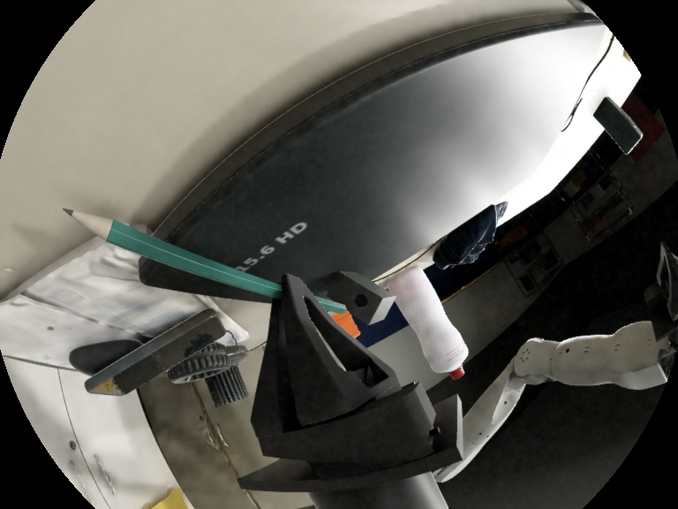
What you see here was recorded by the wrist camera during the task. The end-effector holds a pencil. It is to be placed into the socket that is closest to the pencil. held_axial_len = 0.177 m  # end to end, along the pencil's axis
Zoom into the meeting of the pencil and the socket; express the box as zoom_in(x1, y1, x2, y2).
zoom_in(290, 250, 390, 350)
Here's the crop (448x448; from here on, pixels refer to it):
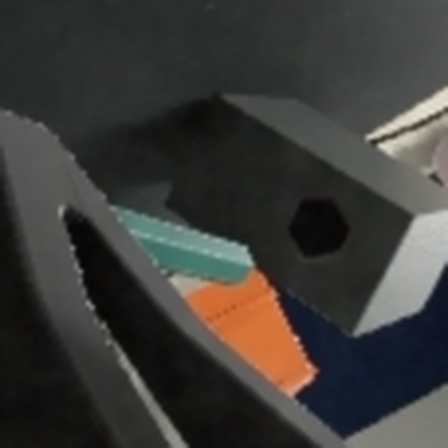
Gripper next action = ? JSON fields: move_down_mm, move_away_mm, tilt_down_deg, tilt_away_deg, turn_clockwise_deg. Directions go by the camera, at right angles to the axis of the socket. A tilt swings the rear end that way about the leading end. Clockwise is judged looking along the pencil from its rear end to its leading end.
{"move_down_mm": -4.0, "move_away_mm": -5.0, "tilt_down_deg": 11, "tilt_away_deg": 6, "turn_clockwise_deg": 0}
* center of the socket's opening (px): [318, 229]
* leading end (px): [236, 266]
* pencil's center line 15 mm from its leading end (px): [194, 255]
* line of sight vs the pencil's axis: 27.3°
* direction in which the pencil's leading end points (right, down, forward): [0.46, 0.31, 0.83]
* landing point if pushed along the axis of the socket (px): [298, 254]
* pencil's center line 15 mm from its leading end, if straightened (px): [189, 275]
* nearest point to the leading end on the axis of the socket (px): [257, 238]
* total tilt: 12.6°
